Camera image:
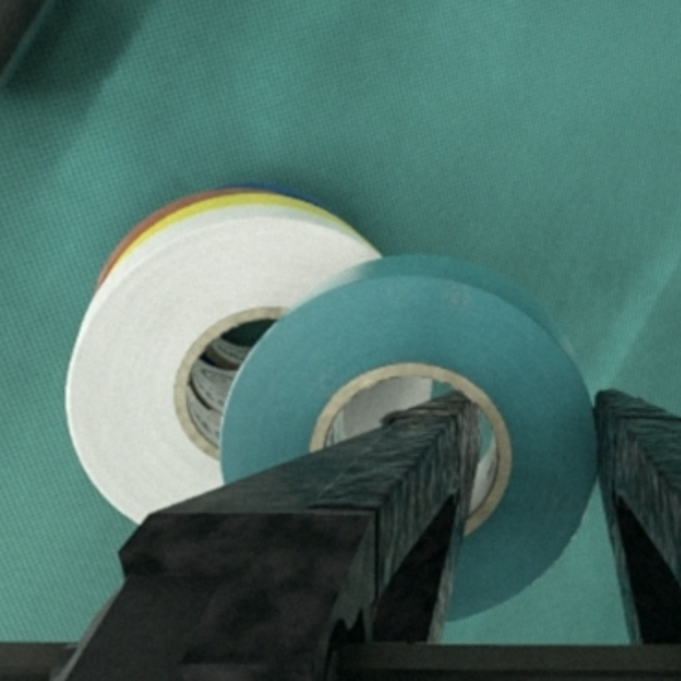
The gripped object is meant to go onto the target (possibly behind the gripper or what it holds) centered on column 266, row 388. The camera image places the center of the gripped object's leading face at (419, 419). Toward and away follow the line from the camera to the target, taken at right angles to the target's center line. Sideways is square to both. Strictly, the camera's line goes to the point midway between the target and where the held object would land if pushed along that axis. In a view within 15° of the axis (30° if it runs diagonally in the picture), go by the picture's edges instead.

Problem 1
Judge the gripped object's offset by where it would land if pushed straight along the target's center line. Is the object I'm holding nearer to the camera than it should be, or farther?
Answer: It's farther than it should be.
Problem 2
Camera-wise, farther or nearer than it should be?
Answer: Farther
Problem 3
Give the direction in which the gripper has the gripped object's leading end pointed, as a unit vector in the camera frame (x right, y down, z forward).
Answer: [-0.06, -0.18, 0.98]
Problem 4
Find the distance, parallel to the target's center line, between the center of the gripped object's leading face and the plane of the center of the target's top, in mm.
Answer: 23.9 mm
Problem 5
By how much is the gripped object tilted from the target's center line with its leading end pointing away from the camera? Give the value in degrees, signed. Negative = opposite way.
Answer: +9.6
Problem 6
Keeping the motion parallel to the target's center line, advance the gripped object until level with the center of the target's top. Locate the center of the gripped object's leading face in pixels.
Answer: (391, 380)
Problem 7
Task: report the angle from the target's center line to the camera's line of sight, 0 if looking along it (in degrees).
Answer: 21.4°
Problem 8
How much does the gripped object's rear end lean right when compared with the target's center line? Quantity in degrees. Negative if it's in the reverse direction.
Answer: -18.6
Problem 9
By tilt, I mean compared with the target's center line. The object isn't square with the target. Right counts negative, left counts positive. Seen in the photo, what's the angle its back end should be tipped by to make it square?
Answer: -18.6°
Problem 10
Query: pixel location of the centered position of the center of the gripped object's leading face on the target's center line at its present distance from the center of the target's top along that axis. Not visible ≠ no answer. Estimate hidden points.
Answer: (279, 431)
